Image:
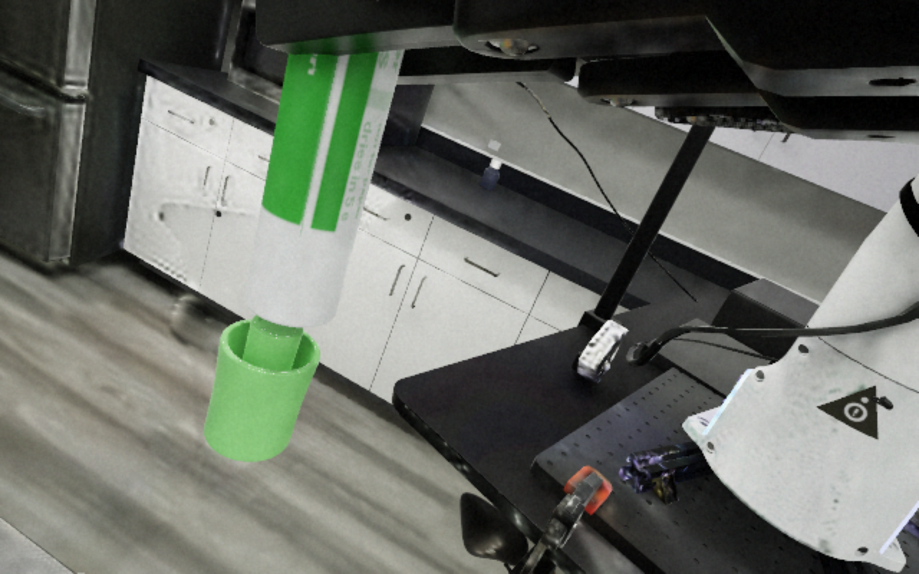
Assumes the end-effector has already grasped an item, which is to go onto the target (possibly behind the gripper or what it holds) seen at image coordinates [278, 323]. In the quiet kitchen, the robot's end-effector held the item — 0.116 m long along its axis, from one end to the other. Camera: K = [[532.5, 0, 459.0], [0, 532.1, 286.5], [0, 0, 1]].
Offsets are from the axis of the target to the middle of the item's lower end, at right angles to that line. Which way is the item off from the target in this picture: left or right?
right
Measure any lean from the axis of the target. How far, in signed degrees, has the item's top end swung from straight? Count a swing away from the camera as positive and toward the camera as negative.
+2°
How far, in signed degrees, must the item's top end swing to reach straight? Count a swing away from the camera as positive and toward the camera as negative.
-2°
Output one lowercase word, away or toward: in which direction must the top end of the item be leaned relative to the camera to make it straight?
toward
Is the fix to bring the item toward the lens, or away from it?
Toward the lens, 1.5 mm.
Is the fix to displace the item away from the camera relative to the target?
No
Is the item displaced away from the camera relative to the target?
Yes
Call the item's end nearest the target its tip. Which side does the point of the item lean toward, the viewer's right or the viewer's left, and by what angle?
The viewer's right, 3°
